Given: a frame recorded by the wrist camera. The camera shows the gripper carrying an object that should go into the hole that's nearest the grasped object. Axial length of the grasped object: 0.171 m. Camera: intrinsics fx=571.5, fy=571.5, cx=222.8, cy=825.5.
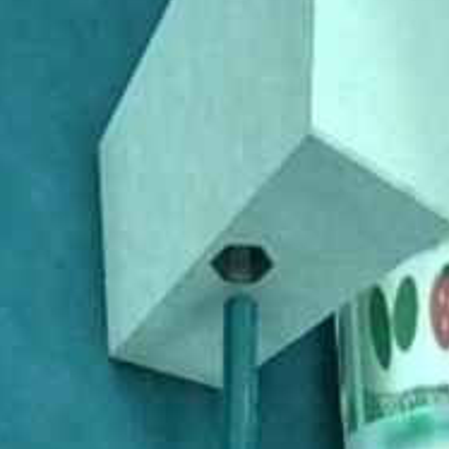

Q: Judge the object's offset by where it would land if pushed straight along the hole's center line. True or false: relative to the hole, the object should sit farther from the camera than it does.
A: False

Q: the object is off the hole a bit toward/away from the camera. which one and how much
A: away, 5.5 mm
